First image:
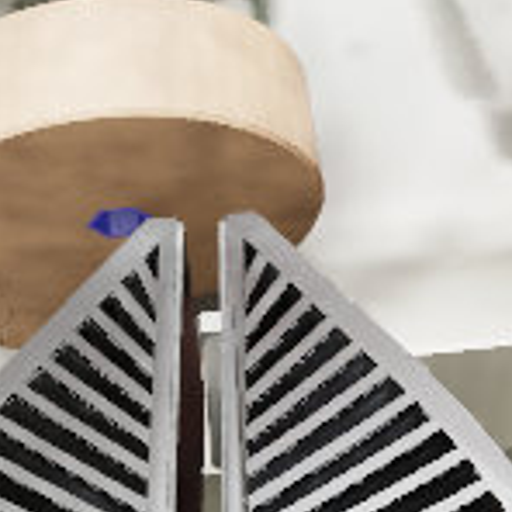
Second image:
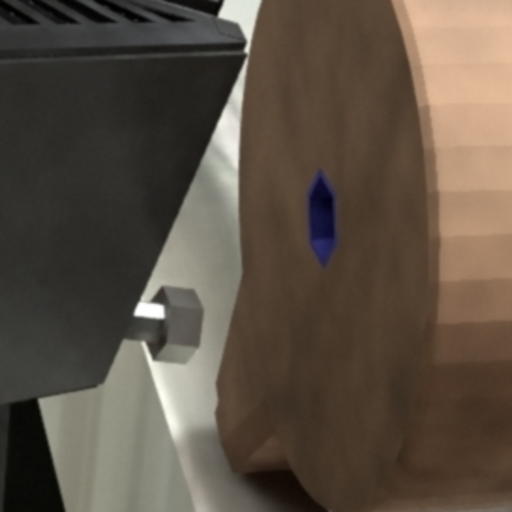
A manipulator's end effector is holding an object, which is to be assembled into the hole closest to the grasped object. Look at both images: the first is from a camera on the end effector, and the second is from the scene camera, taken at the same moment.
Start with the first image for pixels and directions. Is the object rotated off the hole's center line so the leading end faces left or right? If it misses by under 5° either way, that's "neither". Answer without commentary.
neither

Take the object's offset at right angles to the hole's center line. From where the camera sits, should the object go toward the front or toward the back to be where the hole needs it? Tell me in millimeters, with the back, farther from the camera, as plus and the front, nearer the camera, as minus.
-3 mm

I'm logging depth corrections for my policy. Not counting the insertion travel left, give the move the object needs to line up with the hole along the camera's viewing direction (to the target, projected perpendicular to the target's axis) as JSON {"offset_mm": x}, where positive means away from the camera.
{"offset_mm": -3}

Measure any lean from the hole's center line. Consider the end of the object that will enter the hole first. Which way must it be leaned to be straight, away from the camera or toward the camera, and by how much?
Toward the camera, 11°

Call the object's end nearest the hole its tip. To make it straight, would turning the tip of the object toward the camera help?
Yes
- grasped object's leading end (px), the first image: (214, 324)
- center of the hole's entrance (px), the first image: (121, 222)
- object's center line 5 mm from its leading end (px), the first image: (217, 363)
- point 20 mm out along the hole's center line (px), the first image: (131, 395)
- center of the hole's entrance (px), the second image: (321, 218)
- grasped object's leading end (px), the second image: (190, 327)
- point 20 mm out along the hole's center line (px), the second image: (48, 228)
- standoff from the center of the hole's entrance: 12 mm
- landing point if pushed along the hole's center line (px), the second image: (352, 318)
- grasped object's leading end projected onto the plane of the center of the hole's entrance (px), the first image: (204, 227)
